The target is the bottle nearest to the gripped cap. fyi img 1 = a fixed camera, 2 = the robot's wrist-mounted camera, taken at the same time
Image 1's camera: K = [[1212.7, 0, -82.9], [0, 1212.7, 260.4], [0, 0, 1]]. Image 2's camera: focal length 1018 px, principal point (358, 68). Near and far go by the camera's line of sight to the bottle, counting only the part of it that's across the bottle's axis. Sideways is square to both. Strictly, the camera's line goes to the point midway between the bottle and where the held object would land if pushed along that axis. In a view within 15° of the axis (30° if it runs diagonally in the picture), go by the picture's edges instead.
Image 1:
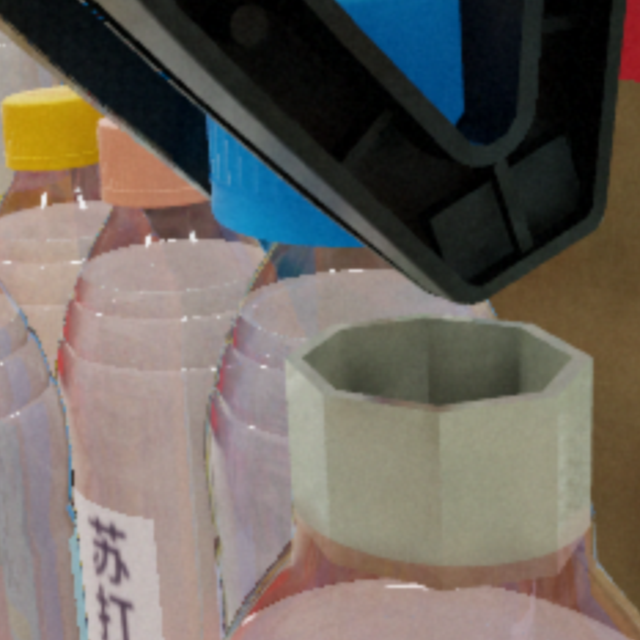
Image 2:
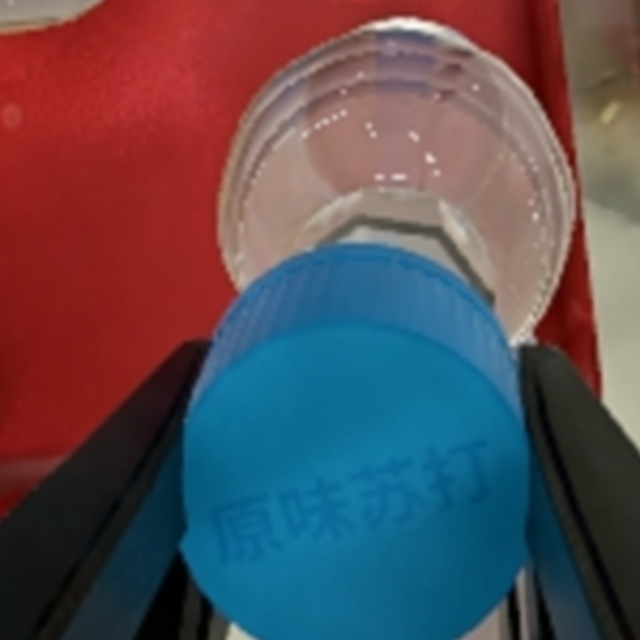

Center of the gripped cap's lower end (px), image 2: (360, 396)
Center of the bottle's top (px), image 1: (431, 357)
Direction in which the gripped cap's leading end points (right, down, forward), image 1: [0.17, 0.95, 0.28]
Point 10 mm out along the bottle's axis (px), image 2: (381, 354)

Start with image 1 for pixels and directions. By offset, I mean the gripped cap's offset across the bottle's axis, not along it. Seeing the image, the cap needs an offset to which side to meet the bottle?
The right

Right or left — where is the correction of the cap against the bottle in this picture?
Right
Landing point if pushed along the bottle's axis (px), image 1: (396, 356)
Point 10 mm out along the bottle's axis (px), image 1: (429, 252)

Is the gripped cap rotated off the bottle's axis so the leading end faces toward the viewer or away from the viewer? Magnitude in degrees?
Away, 2 deg
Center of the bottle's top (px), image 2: (384, 323)

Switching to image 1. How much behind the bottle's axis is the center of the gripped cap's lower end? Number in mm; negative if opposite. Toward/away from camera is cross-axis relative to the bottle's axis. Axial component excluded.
0.4

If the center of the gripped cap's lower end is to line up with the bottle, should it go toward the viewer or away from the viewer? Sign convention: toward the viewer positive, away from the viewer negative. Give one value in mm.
0.4
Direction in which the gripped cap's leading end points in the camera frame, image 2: [0.03, -0.12, 0.99]
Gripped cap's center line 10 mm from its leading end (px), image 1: (385, 81)
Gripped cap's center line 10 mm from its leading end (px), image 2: (356, 445)

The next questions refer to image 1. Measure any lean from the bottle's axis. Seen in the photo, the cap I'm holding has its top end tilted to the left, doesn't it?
Yes

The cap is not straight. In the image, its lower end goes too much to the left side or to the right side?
right
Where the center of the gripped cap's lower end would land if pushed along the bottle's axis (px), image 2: (367, 342)
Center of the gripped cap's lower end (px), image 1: (392, 192)
